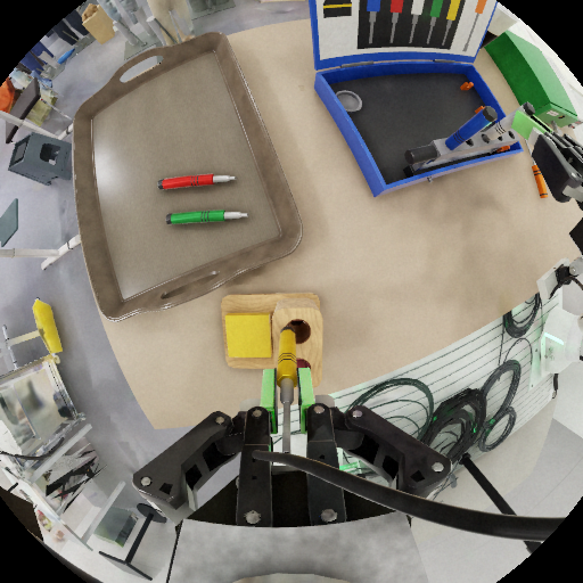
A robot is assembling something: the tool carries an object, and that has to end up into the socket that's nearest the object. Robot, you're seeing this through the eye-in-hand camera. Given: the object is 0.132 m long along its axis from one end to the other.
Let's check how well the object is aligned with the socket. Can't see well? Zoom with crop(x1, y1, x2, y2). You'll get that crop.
crop(210, 290, 330, 410)
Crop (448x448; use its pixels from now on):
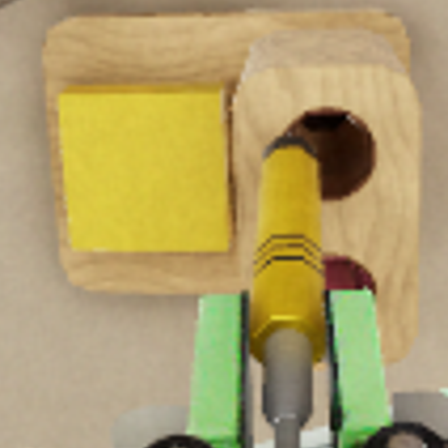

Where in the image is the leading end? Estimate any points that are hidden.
(290, 158)

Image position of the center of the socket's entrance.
(327, 155)

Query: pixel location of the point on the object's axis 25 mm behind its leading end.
(289, 207)

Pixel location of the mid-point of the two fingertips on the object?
(288, 337)

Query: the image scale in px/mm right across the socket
4.1

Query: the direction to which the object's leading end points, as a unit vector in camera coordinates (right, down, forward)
[-0.01, -0.27, 0.96]

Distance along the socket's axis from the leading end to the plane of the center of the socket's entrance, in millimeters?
Can't tell exactly at this size: roughly 0 to 7 mm. A closer look would help.

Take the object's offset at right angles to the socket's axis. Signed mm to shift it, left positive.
-9 mm

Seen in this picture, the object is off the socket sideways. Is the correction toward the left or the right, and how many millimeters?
Toward the right, 9 mm

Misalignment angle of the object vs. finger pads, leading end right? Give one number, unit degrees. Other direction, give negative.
1

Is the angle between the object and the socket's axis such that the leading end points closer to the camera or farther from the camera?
closer
